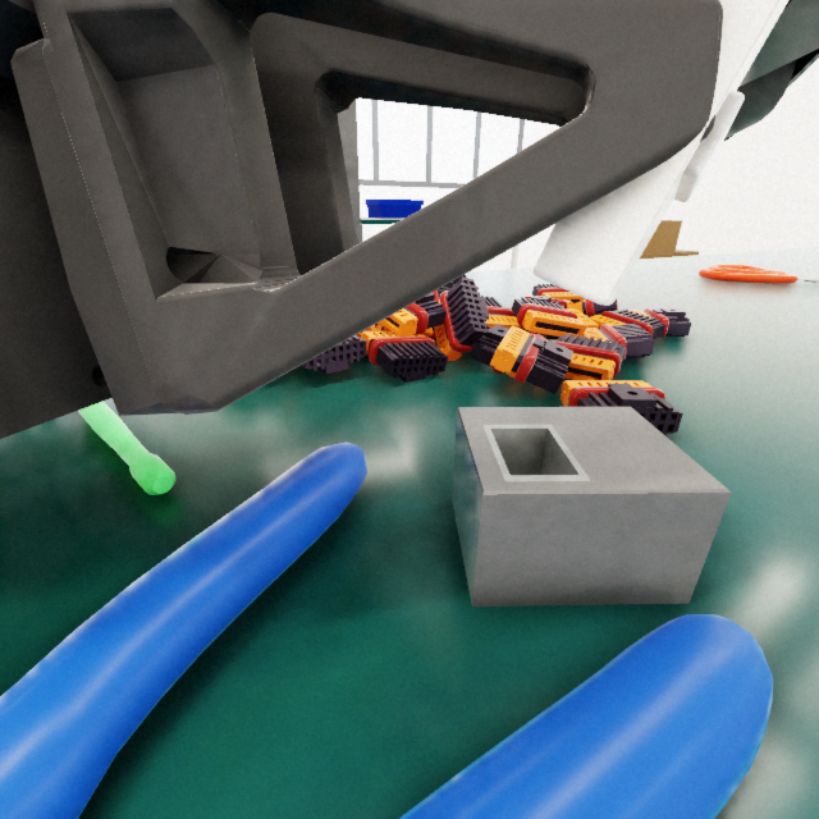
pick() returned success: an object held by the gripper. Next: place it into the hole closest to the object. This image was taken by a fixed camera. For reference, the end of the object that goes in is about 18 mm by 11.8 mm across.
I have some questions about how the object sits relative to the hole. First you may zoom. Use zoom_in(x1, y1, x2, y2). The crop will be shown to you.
zoom_in(270, 30, 770, 530)
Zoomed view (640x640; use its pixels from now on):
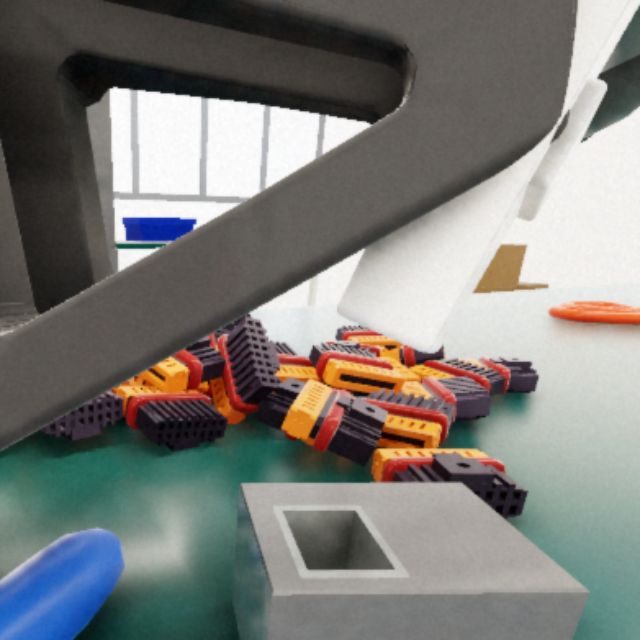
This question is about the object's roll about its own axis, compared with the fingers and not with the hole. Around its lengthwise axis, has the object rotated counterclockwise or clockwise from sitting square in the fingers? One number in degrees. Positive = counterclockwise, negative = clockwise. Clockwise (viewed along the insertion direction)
-16
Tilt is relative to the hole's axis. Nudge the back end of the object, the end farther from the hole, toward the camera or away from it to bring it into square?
Toward the camera
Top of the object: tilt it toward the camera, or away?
Toward
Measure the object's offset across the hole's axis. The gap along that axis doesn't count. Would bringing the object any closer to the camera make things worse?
Yes
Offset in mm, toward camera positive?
6.4 mm
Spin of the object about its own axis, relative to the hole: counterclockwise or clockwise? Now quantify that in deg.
clockwise, 31 deg
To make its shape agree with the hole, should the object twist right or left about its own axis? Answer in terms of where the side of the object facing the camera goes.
right
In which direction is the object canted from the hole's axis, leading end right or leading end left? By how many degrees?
left, 20 deg
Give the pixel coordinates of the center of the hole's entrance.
[333, 537]
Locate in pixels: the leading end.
[388, 335]
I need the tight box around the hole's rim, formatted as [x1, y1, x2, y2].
[282, 510, 395, 570]
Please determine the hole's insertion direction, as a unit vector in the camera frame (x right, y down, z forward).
[-0.01, 0.91, 0.42]
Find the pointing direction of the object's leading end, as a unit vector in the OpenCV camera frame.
[-0.36, 0.85, 0.39]
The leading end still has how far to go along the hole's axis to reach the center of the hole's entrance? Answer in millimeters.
34.1 mm
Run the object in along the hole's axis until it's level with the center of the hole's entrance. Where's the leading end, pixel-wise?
[352, 560]
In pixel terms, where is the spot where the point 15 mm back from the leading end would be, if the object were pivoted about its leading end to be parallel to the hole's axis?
[409, 206]
